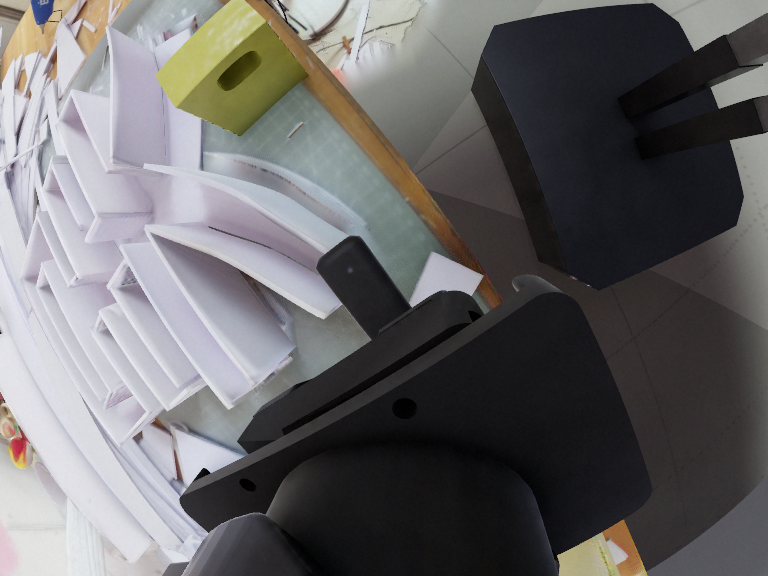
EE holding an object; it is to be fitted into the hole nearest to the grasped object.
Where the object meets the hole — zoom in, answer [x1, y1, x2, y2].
[90, 0, 540, 450]
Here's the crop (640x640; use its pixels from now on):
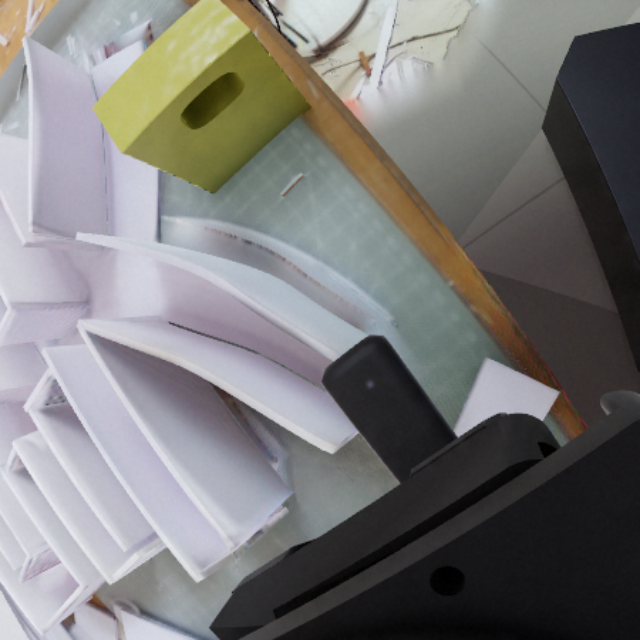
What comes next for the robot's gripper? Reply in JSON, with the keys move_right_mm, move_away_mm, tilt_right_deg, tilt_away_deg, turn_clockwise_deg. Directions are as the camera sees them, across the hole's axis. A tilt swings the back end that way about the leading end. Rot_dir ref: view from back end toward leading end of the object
{"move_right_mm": 16.5, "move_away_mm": 2.1, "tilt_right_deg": 1, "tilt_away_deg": -3, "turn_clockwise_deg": 0}
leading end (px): [347, 352]
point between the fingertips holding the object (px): [462, 498]
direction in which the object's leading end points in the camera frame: [-0.59, -0.79, -0.13]
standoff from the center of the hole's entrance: 106.0 mm
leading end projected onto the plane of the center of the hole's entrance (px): [174, 127]
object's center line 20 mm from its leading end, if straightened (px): [387, 403]
